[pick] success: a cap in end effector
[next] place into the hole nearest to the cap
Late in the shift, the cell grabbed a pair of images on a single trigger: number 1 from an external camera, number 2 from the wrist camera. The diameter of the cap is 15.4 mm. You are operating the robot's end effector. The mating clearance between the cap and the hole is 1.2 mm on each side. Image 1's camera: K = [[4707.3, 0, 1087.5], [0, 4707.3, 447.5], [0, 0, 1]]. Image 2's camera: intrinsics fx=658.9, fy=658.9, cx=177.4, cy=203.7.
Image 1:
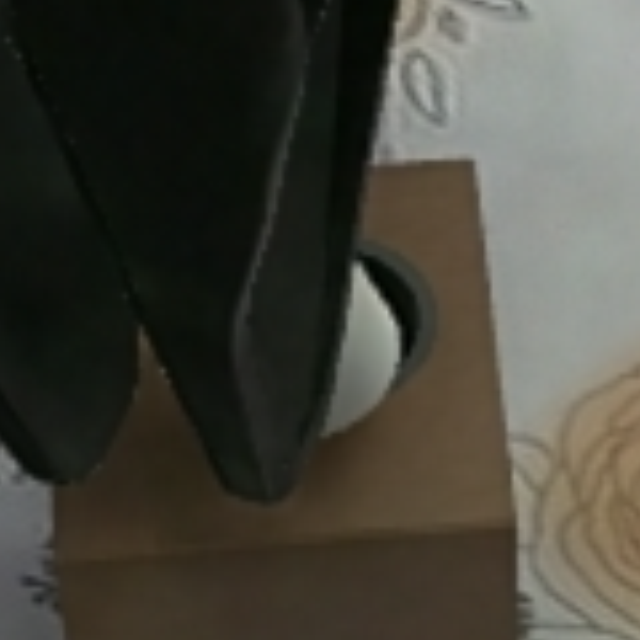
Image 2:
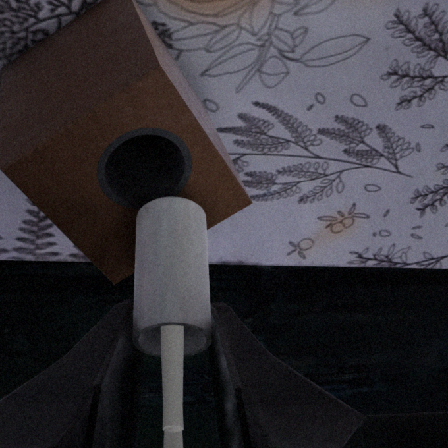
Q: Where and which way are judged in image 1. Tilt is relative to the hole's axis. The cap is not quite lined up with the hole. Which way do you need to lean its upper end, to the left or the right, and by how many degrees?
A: To the right, 16.8°
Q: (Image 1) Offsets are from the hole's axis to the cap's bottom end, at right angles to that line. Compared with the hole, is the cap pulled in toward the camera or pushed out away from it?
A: Pulled in
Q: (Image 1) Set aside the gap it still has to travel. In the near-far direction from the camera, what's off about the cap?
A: It's too near the camera.
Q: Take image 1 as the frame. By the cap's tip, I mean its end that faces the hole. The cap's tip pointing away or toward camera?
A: away
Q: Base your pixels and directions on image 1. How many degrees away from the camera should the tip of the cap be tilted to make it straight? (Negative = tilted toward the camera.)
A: -8.0°
